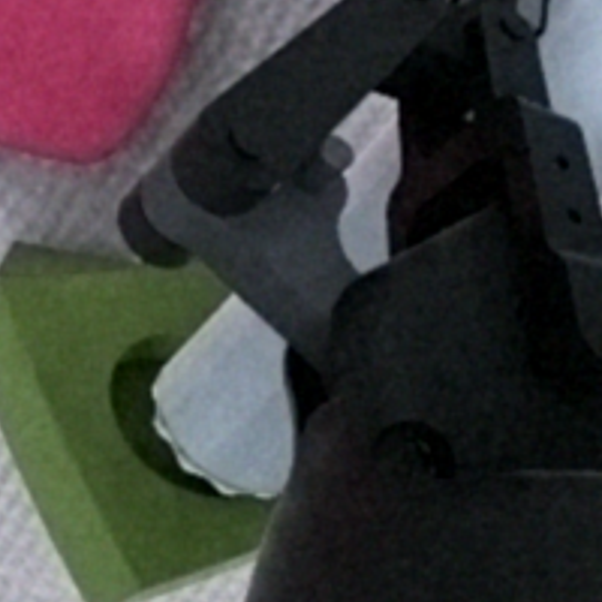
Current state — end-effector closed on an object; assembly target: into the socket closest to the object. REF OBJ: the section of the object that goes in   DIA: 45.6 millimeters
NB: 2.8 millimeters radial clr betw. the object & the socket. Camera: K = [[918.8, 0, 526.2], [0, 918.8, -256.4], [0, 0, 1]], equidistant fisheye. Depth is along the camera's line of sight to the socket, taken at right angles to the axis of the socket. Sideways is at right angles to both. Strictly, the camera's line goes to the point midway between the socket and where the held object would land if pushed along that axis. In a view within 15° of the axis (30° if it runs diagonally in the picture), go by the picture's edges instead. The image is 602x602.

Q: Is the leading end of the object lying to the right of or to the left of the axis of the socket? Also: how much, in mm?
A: right, 8.0 mm
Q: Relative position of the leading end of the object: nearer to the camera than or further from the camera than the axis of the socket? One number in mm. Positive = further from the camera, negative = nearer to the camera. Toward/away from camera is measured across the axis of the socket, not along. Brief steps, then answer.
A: Leading end at (226, 428), socket at (198, 413)
Gap along the axis ≈ 5.0 mm
Pushed straight in, it lands at (217, 435)
Its miss has a component of 1.9 px nearer to the camera
Scale that way ≈ 2.75 px/mm
Offset = 1.9 / 2.75 = 0.7 mm
So: -0.7
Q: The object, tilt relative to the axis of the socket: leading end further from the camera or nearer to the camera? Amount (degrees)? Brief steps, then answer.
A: Leading end at (226, 428)
50 mm back along its center line: (330, 329)
If it were straight, that would be at (323, 346)
The difference has a component of 19.4 px further from the camera
At about 2.78 px/mm, that's 19.4 / 2.78 = 7.0 mm
Its back end leans asin(7.0 / 50) = 8° that way, so its leading end points nearer to the camera
So: nearer, 8°
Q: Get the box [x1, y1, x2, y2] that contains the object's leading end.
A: [152, 363, 297, 498]
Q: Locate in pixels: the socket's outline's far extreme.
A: (249, 371)
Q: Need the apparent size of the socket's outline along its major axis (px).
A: 193 px
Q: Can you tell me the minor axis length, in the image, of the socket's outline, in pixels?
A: 138 px
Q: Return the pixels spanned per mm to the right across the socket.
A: 3.8
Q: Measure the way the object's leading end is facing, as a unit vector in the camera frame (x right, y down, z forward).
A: [-0.63, 0.78, -0.01]
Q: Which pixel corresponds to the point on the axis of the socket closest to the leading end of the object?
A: (206, 406)
